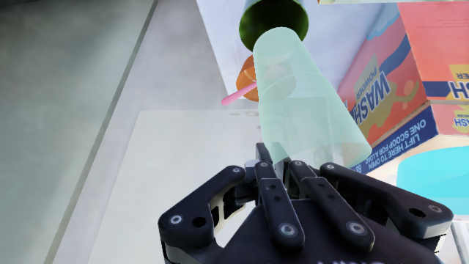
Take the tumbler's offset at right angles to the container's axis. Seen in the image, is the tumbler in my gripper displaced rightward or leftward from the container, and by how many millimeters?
Rightward, 3.2 mm
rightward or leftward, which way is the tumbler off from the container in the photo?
rightward
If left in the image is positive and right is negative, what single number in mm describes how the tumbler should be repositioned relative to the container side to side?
+3.2 mm
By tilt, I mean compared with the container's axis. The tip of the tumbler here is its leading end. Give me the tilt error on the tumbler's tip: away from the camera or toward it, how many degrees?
Away from the camera, 4°
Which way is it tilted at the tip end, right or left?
left
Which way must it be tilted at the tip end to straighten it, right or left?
right
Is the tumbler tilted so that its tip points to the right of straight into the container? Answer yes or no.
no
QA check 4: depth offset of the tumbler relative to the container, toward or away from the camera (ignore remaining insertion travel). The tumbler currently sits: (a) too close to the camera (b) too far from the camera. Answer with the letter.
b
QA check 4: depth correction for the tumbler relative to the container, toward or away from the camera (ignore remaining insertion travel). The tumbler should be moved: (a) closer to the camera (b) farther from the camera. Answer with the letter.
a
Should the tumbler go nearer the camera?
Yes
